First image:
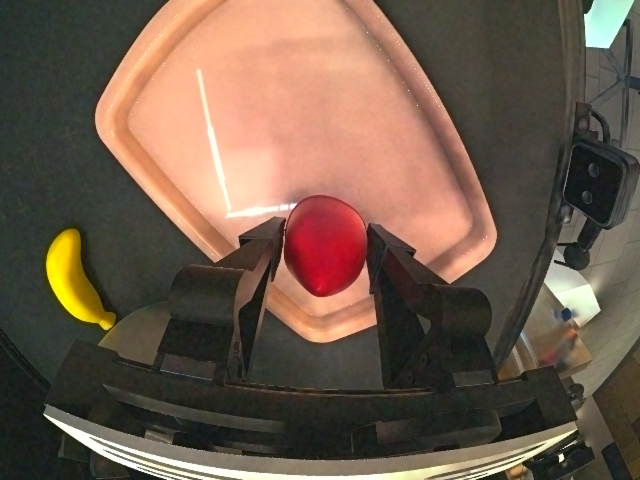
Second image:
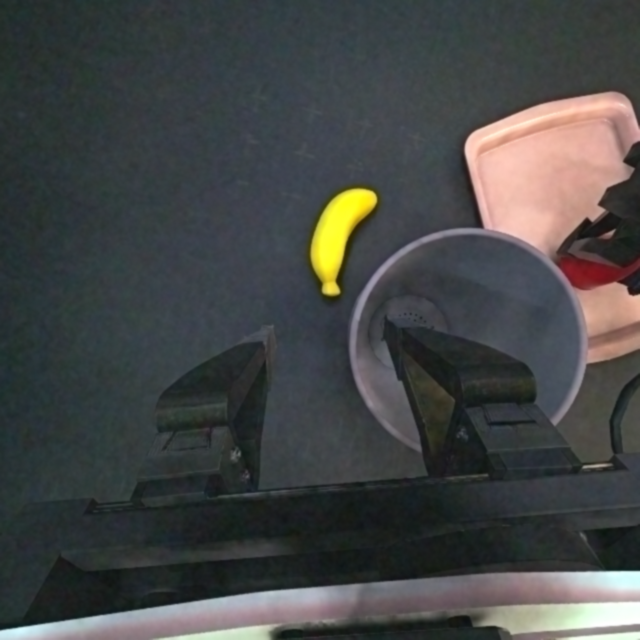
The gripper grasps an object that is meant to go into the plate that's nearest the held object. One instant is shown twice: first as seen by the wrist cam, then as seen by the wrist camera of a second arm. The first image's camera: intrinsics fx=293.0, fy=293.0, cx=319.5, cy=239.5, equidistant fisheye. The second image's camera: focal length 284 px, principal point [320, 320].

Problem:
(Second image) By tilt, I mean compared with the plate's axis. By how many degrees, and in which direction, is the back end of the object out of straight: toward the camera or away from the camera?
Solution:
4°, away from the camera
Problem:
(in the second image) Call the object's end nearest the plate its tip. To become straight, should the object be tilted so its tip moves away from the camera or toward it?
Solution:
It should be tilted so its tip moves away from the camera.
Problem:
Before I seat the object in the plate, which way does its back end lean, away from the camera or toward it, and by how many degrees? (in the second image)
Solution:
Away from the camera, by 4 degrees.
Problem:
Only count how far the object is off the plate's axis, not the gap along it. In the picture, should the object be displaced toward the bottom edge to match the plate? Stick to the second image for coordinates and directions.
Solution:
No
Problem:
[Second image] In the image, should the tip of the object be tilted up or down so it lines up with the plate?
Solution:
up
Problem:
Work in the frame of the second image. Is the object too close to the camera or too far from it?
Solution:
Too close
